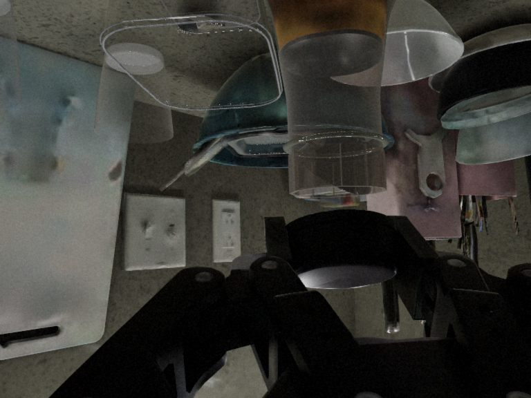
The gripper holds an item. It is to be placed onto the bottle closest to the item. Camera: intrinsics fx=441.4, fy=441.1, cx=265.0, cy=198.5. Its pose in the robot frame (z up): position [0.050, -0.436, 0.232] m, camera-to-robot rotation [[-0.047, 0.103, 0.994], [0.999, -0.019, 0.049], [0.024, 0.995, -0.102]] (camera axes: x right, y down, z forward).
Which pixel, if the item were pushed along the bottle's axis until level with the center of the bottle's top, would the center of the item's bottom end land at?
(335, 192)
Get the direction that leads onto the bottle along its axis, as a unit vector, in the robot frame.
[0.00, 0.00, -1.00]
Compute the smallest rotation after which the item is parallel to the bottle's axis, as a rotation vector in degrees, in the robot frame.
[-1, 18, 0]
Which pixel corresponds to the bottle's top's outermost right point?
(386, 190)
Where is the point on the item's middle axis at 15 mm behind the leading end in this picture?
(341, 270)
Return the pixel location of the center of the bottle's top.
(337, 192)
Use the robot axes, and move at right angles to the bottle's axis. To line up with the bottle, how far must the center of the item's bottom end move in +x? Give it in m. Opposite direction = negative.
-0.0002
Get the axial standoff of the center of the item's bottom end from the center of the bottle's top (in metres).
0.0141 m
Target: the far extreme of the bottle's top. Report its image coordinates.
(337, 197)
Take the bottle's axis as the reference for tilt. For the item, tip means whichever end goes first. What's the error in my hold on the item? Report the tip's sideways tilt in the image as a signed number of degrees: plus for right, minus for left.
-3°
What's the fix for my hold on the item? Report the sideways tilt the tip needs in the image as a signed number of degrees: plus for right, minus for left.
3°
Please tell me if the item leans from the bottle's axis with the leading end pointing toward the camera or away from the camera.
Away
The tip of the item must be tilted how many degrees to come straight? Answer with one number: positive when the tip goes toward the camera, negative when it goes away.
+18°
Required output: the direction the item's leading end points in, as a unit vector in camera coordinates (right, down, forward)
[-0.02, -0.91, 0.41]
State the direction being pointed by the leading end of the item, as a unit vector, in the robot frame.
[0.32, 0.01, -0.95]
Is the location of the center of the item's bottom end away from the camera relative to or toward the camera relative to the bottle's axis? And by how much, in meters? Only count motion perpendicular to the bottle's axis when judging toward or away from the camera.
Can't tell exactly from this view: probably between 0.0040 m toward and 0.0100 m away. A closer look or another angle would help.
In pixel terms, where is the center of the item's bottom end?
(337, 230)
